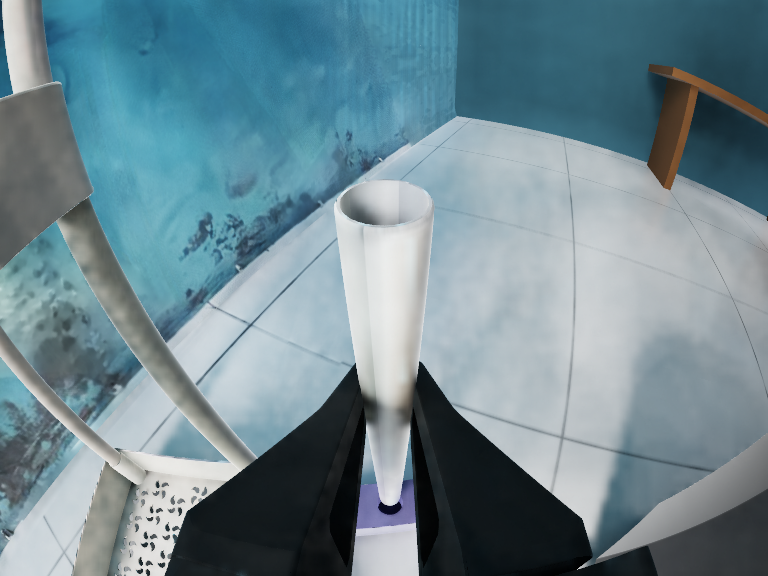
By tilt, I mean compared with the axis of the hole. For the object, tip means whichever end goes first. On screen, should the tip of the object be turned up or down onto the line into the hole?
down

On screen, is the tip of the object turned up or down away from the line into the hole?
up

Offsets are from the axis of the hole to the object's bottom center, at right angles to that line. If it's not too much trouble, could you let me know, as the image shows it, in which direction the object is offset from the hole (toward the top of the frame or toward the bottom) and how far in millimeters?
Toward the top of the frame, 5.4 mm
